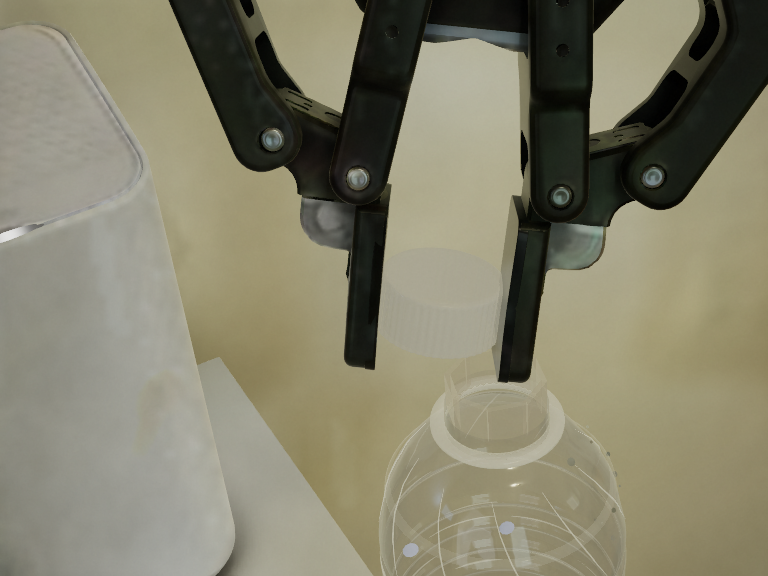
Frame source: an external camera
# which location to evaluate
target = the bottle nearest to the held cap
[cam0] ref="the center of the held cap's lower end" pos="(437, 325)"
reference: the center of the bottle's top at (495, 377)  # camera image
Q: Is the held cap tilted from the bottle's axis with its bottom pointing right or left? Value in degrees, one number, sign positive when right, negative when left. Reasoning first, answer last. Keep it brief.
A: Bottom at (437, 325)
10 mm back along its center line: (442, 287)
If it were straight, that would be at (434, 290)
The difference has a component of 7.8 px right
At about 4.42 px/mm, that's 7.8 / 4.42 = 1.8 mm
Its top leans asin(1.8 / 10) = 10° that way, so its bottom points left
=> -10

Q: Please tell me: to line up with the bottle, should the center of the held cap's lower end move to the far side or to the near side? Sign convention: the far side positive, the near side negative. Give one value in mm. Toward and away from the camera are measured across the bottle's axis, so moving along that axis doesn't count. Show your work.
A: Bottom at (437, 325), bottle at (495, 377)
Gap along the axis ≈ 11.4 mm
Pushed straight on, it lands at (439, 363)
Its miss has a component of 16.9 px to the far side
Scale that way ≈ 2.74 px/mm
Offset = 16.9 / 2.74 = 6.2 mm
=> -6.2

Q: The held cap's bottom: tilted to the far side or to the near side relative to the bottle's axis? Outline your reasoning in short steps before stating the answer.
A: If it were straight, the held cap would be seen about 53° from end-on
It's seen about 60° from end-on
Its top leans 60 - 53 = 7° to the far side, so its bottom points to the near side
=> Near side

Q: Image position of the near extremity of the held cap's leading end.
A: (438, 359)

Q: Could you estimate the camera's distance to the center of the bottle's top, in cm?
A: 26.4 cm

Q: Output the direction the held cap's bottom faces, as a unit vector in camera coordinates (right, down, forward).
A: [-0.09, 0.87, 0.48]
